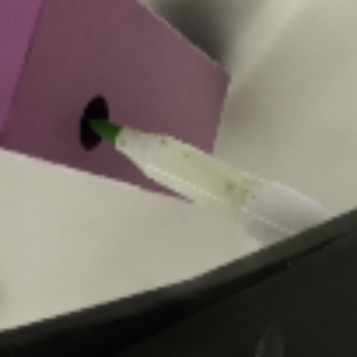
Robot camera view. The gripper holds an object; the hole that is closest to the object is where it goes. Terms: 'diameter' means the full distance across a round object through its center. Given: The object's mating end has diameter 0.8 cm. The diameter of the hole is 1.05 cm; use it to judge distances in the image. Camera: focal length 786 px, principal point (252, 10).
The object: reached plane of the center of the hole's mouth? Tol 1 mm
Yes
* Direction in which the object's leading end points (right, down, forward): [-0.87, -0.36, 0.35]
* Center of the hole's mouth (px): (94, 122)
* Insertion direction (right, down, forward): [-0.94, -0.13, 0.32]
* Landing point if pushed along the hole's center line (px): (88, 121)
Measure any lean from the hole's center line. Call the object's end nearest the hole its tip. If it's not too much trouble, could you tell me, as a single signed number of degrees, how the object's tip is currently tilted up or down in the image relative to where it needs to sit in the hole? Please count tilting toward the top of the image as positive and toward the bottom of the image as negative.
+13.4°
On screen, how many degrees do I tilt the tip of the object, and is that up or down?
13.4°, down
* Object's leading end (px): (91, 121)
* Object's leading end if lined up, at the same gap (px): (97, 123)
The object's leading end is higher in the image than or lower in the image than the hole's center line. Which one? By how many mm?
0.0 mm
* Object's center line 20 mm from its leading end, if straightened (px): (187, 141)
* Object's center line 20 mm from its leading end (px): (179, 167)
